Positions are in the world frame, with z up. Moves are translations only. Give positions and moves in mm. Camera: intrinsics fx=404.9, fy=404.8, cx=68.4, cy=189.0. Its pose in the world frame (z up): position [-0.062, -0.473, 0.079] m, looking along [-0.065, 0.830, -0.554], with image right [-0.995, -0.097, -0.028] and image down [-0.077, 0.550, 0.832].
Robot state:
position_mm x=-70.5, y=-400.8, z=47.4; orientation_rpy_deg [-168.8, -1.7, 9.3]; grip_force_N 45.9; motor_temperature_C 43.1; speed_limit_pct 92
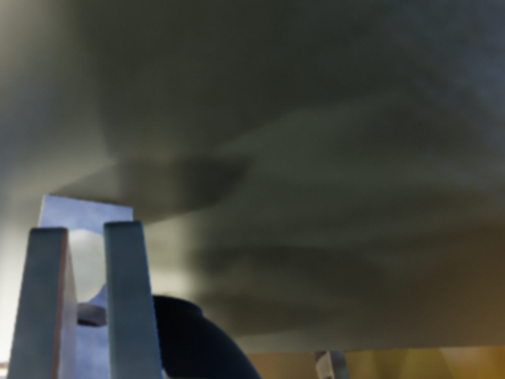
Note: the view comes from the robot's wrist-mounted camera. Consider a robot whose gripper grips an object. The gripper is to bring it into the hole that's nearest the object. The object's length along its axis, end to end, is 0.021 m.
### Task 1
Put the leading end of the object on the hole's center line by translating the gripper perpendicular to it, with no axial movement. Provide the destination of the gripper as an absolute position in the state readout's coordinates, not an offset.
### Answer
x=-72.1, y=-400.8, z=47.6
